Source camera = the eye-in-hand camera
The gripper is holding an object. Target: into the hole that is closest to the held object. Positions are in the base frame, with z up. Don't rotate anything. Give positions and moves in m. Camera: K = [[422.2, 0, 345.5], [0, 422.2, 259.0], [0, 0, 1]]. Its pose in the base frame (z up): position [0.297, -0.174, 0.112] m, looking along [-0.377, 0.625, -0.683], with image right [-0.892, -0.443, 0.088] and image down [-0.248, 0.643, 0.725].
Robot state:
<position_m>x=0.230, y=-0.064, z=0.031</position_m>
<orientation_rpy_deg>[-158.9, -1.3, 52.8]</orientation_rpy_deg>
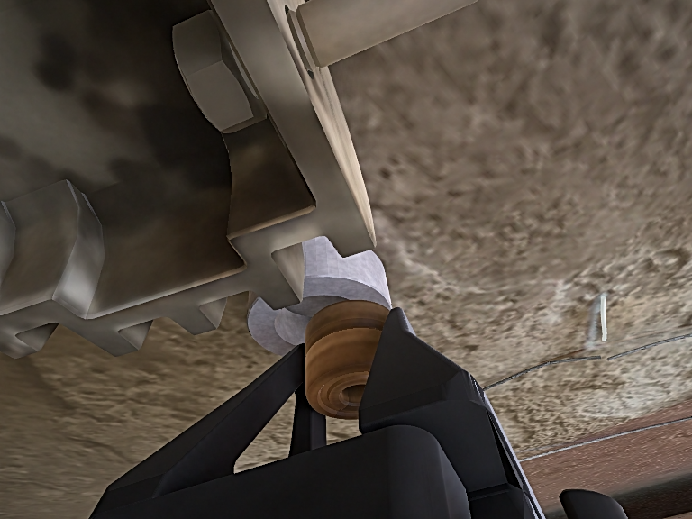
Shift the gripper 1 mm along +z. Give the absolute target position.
x=0.230, y=-0.064, z=0.032
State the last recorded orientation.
[-158.9, -1.3, 52.8]
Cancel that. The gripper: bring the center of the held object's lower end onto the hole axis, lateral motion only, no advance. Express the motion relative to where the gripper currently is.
x=0.007, y=0.010, z=0.000
